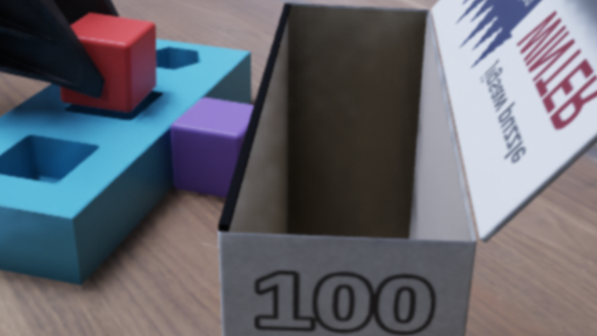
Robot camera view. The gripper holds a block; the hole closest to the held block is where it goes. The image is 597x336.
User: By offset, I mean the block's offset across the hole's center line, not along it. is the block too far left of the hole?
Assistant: yes
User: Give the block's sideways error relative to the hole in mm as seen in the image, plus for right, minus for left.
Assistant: -2.3 mm
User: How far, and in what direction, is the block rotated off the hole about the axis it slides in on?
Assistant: 5 degrees counterclockwise
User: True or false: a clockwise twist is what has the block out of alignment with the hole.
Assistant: False
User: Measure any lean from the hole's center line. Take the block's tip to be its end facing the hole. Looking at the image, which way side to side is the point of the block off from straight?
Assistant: Left
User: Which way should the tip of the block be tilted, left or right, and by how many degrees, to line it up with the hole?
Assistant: Right, 3 degrees
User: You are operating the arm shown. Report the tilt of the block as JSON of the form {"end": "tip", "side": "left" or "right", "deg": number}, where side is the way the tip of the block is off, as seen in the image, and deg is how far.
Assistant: {"end": "tip", "side": "left", "deg": 3}
